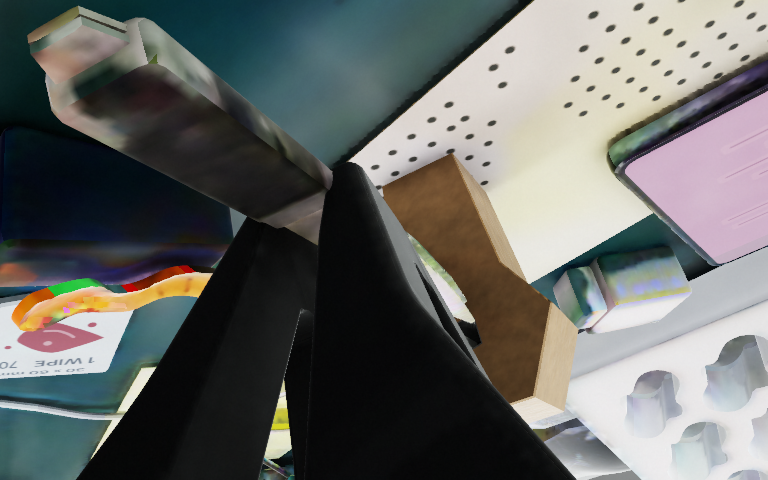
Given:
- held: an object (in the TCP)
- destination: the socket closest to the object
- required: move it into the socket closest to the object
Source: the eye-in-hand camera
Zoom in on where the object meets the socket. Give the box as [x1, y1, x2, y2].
[410, 230, 540, 360]
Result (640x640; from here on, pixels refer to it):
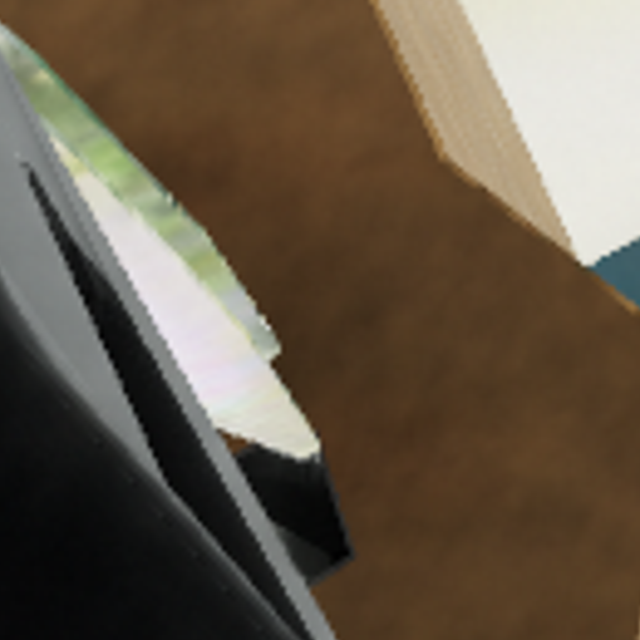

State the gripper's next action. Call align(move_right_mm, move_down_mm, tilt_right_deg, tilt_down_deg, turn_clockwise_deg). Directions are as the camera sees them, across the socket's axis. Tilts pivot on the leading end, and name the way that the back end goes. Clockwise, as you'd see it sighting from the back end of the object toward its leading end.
align(-4.2, 4.0, -9, -7, 3)
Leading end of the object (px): (287, 398)
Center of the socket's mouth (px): (275, 517)
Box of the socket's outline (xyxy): [203, 437, 350, 597]
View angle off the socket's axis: 23°
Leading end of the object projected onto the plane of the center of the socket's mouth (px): (345, 437)
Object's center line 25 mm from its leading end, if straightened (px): (100, 269)
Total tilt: 11°
